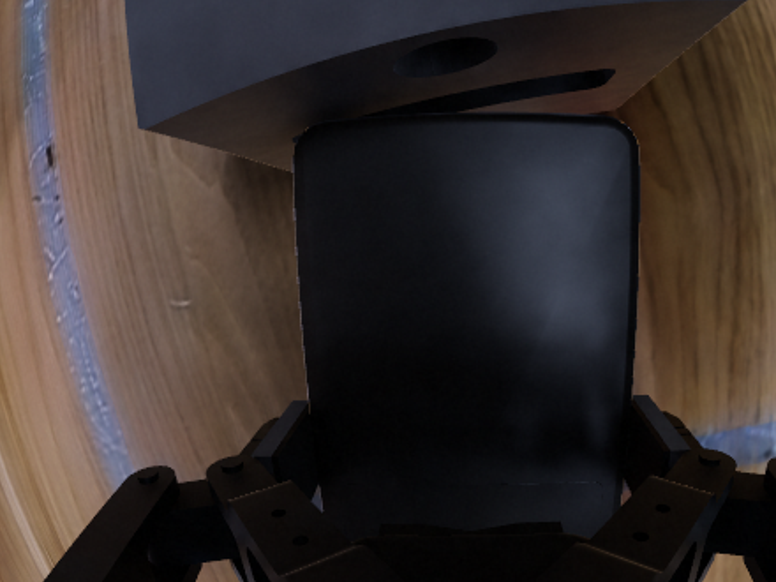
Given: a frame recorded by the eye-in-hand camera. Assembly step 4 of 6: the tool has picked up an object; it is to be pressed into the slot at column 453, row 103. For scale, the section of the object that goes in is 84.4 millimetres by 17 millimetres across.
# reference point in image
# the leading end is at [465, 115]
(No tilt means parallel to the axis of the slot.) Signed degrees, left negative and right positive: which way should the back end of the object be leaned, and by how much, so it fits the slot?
+11°
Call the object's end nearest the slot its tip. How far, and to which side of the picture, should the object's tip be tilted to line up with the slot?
11° to the left
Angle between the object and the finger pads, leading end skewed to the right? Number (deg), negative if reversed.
0
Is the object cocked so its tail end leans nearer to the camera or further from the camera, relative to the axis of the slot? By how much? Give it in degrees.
Further, 1°
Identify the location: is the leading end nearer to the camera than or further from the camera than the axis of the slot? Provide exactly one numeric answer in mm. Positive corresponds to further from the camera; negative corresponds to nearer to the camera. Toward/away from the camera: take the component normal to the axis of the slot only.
-14.8
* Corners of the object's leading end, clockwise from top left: [304, 119], [626, 114], [610, 124], [320, 129]
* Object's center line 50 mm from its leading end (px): [469, 315]
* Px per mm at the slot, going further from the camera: 0.9
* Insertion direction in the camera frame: [-0.21, -0.95, -0.25]
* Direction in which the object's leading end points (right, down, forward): [-0.02, -0.96, -0.28]
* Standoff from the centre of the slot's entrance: 7.4 mm
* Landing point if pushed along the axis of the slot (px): [459, 88]
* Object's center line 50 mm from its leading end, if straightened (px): [508, 311]
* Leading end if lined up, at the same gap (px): [459, 129]
